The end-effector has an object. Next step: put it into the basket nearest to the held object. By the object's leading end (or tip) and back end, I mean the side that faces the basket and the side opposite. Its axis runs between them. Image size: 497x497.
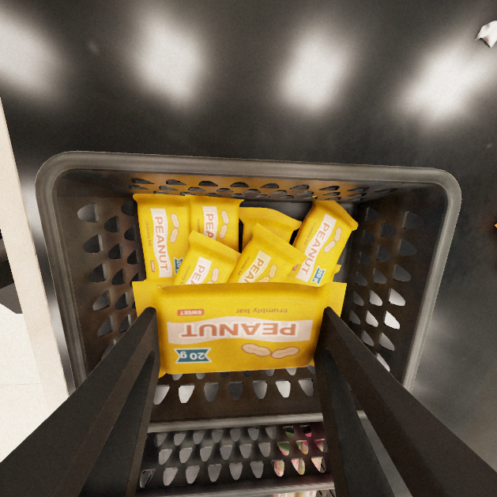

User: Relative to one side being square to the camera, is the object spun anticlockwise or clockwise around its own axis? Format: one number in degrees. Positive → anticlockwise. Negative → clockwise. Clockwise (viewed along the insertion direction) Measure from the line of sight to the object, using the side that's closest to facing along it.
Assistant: -5
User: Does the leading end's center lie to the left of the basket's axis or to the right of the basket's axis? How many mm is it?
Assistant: 9.4 mm left
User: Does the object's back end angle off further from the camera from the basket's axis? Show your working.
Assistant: If it were straight, the object would be seen about 33° from end-on
It's seen about 37° from end-on
Its back end leans 37 - 33 = 4° further from the camera, so its leading end points nearer to the camera
=> Yes
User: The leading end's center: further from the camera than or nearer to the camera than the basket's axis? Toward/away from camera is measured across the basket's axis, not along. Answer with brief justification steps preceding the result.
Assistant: Leading end at (240, 317), basket at (261, 315)
Gap along the axis ≈ 25.9 mm
Pushed straight in, it lands at (239, 288)
Its miss has a component of 30.0 px nearer to the camera
Scale that way ≈ 1.73 px/mm
Offset = 30.0 / 1.73 = 17.3 mm
=> Nearer
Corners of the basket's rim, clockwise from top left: (44, 166), (456, 183), (398, 409), (94, 428)
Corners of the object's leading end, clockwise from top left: (168, 281), (310, 279), (301, 347), (175, 353)
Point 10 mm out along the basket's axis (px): (264, 326)
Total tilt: 4°
